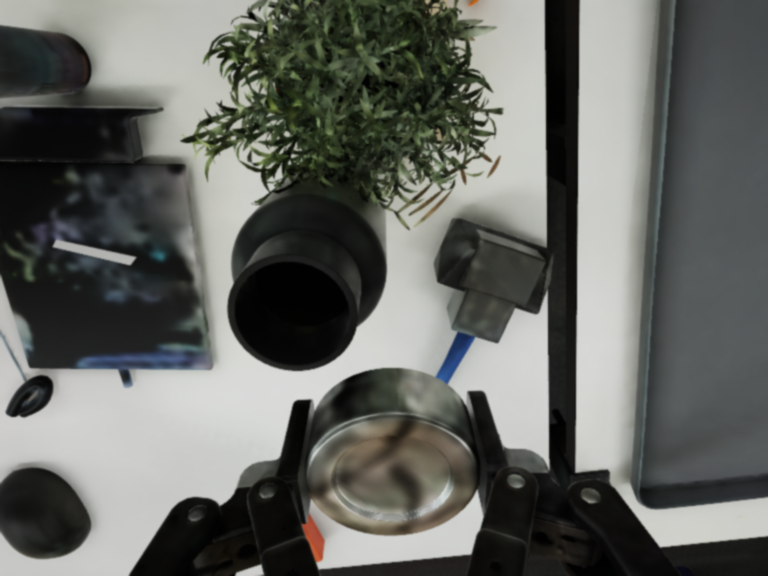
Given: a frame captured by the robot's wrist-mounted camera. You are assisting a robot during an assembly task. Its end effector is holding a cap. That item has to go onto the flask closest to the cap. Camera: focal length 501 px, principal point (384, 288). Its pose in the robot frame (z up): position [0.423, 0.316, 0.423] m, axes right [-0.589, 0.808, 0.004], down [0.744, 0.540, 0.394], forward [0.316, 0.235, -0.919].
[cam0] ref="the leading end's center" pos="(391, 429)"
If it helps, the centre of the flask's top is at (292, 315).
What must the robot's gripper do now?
Swing the cap's rear end 5° to the near side, pivoting on its leading end. Move the cap 41.6 mm left and 28.3 mm to the near side. Then guide it straight on.

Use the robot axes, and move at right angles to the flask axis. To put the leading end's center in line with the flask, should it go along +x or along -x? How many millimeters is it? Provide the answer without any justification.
5.8 mm -x

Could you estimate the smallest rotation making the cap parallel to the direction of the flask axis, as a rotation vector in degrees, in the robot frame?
[4, -4, 0]

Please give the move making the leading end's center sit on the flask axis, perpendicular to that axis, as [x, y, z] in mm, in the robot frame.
[-5.8, -49.9, 0.0]

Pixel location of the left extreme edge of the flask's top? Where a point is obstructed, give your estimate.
(226, 307)

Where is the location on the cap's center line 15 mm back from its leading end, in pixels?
(392, 462)

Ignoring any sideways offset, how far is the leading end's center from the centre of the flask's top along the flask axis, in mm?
23.8 mm

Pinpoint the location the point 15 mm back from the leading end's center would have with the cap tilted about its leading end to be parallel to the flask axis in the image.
(391, 459)

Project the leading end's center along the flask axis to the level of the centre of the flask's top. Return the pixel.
(390, 391)
